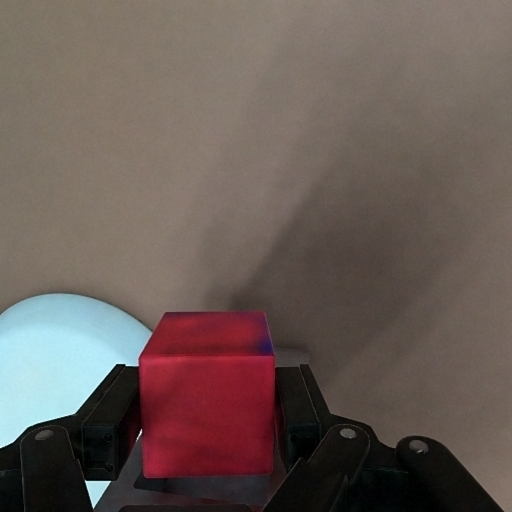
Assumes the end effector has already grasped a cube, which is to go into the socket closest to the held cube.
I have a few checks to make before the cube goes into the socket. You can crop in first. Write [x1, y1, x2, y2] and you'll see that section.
[80, 252, 340, 512]
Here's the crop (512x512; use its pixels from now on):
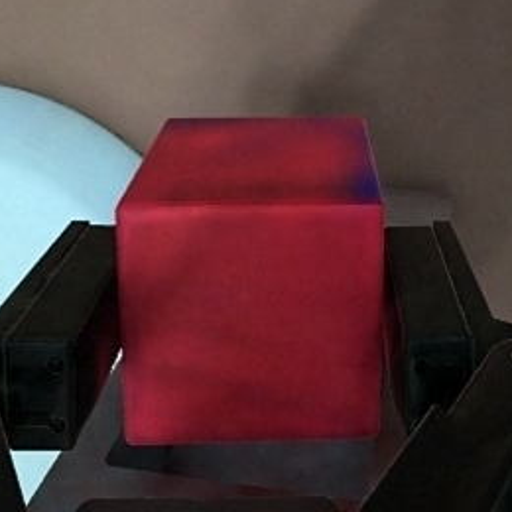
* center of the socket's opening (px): x=266, y=380
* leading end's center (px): x=261, y=362
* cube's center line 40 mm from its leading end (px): x=259, y=194
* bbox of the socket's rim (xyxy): [101, 295, 393, 501]
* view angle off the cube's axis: 55°
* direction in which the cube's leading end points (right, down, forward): [-0.01, 0.98, 0.17]
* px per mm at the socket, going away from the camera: 3.2
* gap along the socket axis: 4.9 mm
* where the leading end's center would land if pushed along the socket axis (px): x=262, y=380

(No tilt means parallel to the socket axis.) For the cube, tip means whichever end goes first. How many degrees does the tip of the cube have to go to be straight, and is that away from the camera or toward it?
5°, away from the camera

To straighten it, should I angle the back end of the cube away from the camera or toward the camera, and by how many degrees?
Toward the camera, 5 degrees

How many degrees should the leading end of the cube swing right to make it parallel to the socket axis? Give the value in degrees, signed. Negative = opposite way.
+2

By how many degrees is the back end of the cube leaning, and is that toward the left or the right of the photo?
2°, toward the right.

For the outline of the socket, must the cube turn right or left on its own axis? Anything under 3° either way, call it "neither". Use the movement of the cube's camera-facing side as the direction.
left

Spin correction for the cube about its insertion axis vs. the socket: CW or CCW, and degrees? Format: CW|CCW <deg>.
CW 12
